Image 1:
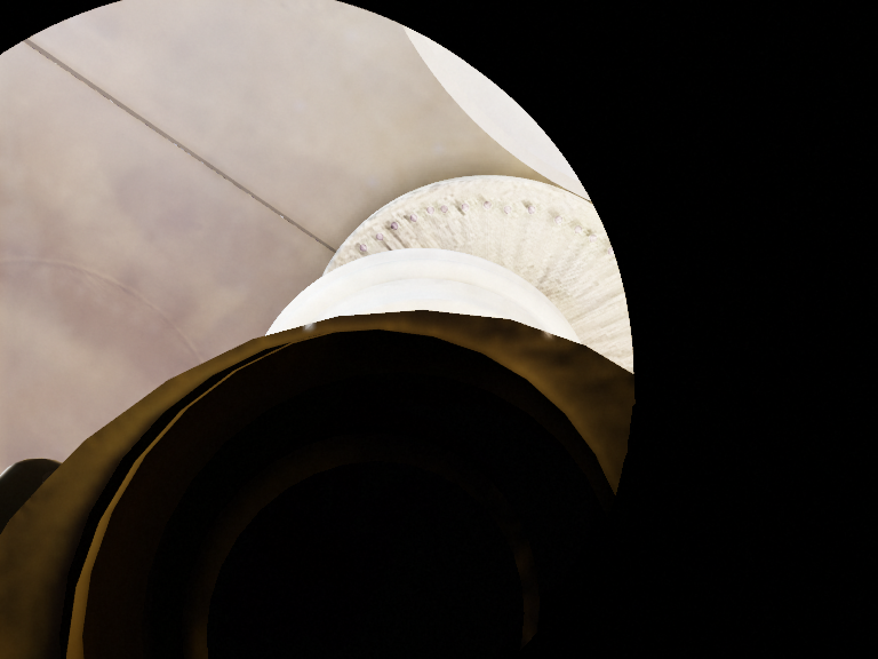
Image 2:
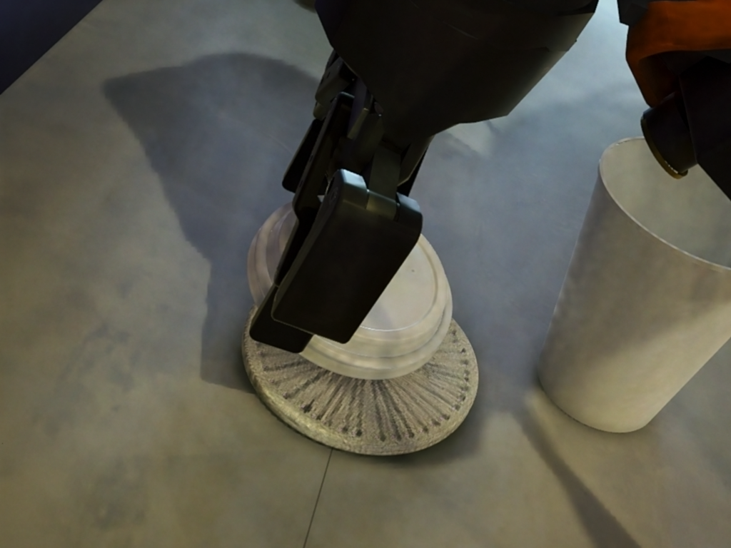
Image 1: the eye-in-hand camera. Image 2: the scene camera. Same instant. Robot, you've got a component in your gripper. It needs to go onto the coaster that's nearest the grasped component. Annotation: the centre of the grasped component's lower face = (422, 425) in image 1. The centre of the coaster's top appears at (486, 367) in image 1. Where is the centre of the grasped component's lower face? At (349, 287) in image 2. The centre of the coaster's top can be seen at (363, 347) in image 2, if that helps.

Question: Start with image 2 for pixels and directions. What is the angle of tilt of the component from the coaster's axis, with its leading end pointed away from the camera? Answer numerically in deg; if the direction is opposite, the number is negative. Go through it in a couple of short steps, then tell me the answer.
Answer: Leading end at (349, 287)
10 mm back along its center line: (358, 273)
If it were straight, that would be at (355, 270)
The difference has a component of 1.4 px toward the camera
At about 1.53 px/mm, that's 1.4 / 1.53 = 0.9 mm
Its tail end leans asin(0.9 / 10) = 5° that way, so its leading end points away from the camera
So: 5
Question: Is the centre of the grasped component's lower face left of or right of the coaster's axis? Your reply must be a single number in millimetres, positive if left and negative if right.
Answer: 13.6
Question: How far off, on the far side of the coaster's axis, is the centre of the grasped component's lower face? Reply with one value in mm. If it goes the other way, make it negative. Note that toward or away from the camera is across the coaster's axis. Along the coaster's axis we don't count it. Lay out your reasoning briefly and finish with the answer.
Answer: Image 2: leading end at (349, 287), coaster at (363, 347)
Image 1: leading end at (422, 425), coaster at (486, 367)
Let g be the gap along the axis, d the offset away from image 2's camera, and s the offset to the right in image 2
s ≈ -13.6 mm
In image 2 it looks 22.1 mm out along the axis: 0.72 g + 0.69 d + 0.02 s = 22.1
In image 1 it looks -13.5 mm across the axis (right is positive): -0.89 d + 0.45 s = -13.5
Solving: g = 23.1 mm, d = 8.3 mm
So: 8.3
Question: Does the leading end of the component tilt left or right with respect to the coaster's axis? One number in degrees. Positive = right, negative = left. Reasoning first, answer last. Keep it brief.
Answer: Leading end at (349, 287)
10 mm back along its center line: (358, 273)
If it were straight, that would be at (355, 270)
The difference has a component of 4.7 px right
At about 2.4 px/mm, that's 4.7 / 2.4 = 2.0 mm
Its tail end leans asin(2.0 / 10) = 12° that way, so its leading end points left
So: -12
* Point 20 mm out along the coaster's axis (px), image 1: (480, 400)
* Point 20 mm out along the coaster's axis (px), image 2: (374, 315)
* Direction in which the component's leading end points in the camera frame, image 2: [-0.39, 0.60, 0.70]
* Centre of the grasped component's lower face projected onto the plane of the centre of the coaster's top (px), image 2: (338, 325)
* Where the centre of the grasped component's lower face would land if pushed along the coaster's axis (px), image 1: (434, 385)
